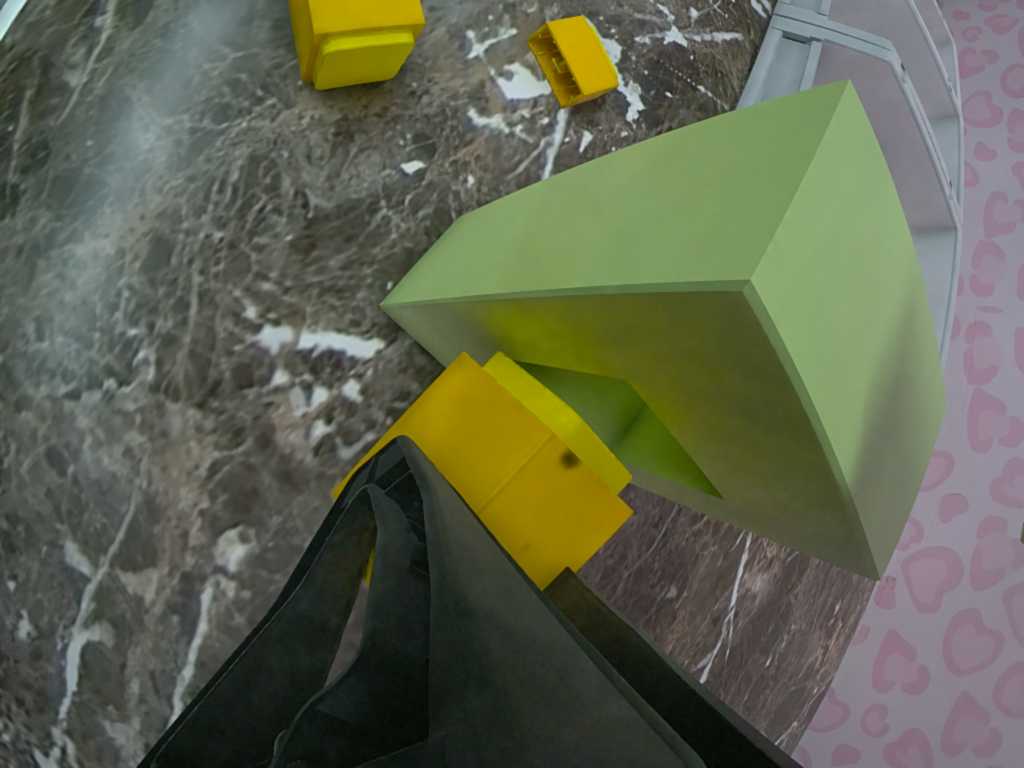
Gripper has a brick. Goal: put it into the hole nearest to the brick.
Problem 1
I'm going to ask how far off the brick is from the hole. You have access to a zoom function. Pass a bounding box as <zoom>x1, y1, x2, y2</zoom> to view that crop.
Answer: <zoom>290, 100, 770, 580</zoom>
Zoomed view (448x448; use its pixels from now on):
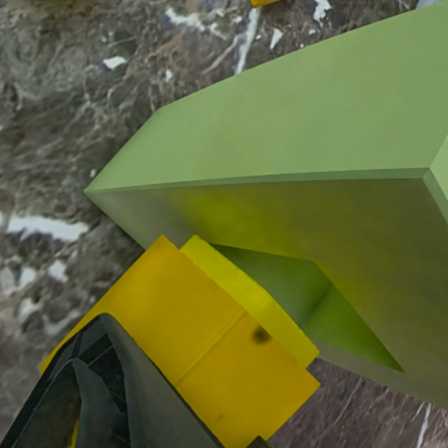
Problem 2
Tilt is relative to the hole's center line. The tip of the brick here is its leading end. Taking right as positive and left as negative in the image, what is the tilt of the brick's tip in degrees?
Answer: 8°
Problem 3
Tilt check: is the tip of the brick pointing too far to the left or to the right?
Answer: right
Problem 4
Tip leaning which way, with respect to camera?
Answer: Toward the camera.
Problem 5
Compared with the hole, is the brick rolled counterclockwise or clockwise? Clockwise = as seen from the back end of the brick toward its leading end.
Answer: clockwise
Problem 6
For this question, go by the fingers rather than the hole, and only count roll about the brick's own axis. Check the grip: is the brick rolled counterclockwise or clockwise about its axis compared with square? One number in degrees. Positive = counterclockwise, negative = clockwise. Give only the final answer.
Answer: -13
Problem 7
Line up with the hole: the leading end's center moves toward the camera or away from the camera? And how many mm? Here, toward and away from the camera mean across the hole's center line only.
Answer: 3.7 mm away
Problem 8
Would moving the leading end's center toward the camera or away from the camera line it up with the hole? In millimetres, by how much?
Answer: 3.7 mm away
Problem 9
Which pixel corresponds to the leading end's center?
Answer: (257, 293)
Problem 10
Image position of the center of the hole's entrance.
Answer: (303, 306)
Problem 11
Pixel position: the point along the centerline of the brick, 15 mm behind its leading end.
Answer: (206, 347)
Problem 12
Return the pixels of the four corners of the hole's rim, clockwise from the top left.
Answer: (205, 242), (313, 261), (406, 373), (297, 333)
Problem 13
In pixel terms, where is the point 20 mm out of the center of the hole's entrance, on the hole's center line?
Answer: (248, 384)
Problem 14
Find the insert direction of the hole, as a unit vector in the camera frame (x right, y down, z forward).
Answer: [0.60, -0.77, 0.21]
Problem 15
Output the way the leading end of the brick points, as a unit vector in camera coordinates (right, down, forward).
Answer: [0.69, -0.72, 0.04]
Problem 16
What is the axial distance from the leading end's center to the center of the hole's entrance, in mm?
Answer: 4.3
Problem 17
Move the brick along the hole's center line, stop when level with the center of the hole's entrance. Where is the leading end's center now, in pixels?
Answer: (270, 276)
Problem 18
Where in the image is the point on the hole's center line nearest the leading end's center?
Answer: (292, 322)
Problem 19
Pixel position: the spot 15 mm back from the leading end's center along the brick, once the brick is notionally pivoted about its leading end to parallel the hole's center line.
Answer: (213, 353)
